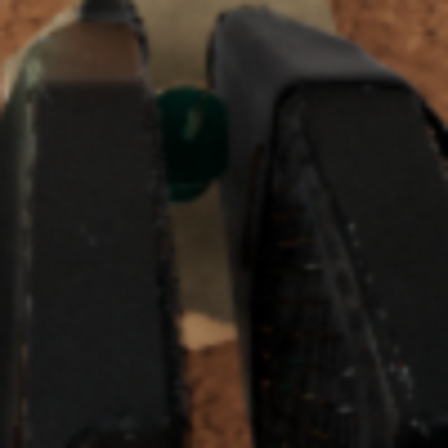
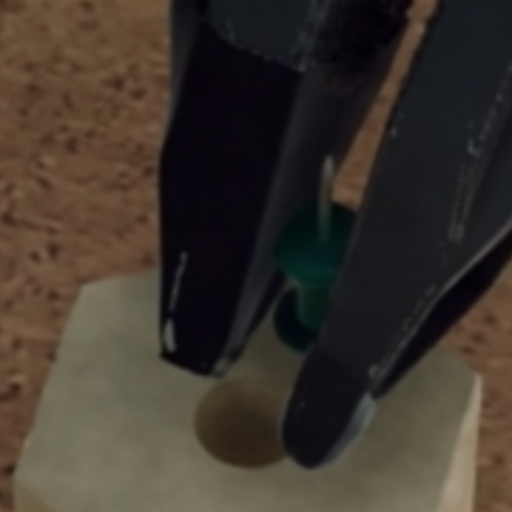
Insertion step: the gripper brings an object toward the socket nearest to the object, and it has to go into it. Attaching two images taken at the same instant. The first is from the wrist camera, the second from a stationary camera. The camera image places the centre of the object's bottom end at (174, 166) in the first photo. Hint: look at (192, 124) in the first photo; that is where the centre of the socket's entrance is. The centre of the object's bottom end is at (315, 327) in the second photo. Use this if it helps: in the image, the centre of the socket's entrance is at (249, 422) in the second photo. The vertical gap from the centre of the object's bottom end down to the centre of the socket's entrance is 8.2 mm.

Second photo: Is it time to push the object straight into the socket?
No. Shift the object 5.1 mm left and 3.8 mm toward the camera. Then push it straight in.

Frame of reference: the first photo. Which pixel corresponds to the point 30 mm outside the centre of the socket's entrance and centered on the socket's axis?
(248, 33)

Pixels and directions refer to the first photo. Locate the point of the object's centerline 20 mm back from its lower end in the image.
(198, 110)

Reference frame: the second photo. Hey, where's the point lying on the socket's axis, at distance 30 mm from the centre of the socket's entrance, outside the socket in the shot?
(254, 202)

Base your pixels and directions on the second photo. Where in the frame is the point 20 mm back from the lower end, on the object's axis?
(326, 185)

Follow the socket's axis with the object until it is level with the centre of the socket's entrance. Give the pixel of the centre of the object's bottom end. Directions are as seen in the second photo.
(313, 386)

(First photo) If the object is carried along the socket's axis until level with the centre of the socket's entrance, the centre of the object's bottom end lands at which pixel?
(164, 182)

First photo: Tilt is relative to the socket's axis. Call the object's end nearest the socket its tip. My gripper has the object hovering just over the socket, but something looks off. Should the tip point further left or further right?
Further left.

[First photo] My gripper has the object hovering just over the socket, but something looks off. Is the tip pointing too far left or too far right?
Too far right.
